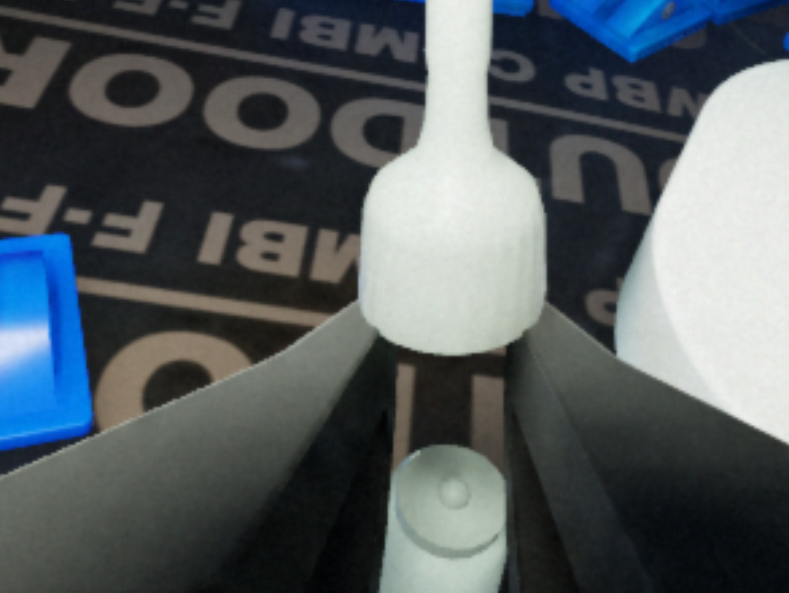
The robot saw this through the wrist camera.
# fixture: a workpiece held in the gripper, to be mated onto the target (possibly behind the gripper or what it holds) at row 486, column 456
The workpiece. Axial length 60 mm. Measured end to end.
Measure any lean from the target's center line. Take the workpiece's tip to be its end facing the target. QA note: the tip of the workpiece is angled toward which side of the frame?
Right

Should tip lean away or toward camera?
away

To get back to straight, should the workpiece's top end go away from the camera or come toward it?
Toward

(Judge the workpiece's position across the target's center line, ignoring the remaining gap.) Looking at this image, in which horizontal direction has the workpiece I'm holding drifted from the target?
To the left.

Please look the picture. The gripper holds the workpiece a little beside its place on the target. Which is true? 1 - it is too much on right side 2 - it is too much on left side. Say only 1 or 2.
2

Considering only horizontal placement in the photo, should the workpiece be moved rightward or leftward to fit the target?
It should be moved rightward.

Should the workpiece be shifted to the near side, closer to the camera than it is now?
No

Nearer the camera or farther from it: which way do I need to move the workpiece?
Farther from it.
